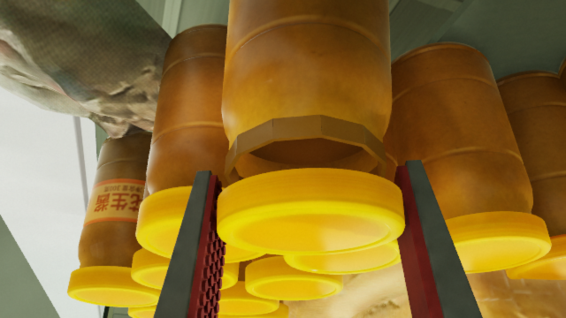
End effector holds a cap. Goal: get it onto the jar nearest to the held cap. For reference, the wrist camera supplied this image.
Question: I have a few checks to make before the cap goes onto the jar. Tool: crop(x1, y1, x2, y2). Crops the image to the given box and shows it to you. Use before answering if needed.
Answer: crop(210, 38, 490, 318)
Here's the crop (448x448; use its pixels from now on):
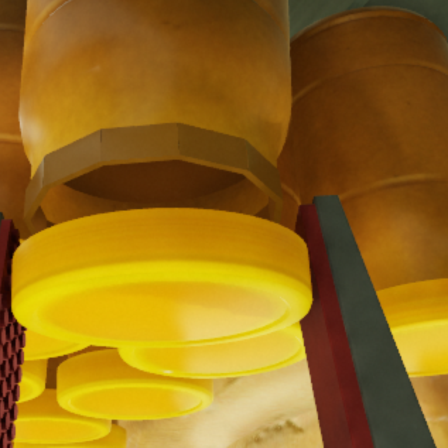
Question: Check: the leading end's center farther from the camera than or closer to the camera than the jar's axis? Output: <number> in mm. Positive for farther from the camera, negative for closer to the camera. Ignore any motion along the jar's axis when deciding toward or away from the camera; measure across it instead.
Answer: 4.1
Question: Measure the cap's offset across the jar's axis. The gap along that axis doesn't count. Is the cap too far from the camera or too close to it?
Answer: Too far from the camera, by 4.1 mm.
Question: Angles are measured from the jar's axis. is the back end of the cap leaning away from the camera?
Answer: yes
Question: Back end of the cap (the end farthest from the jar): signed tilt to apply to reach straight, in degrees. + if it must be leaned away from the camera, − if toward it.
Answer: -6°
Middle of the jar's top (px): [153, 226]
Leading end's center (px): [158, 265]
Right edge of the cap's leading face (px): [305, 261]
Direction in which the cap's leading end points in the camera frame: [-0.01, -0.91, 0.42]
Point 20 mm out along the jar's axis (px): [157, 320]
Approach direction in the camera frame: [0.00, -0.86, 0.51]
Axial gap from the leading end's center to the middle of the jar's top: 6.9 mm
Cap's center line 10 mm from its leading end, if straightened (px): [160, 312]
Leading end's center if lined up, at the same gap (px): [154, 257]
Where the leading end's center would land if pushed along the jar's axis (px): [157, 235]
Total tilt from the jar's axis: 6 degrees
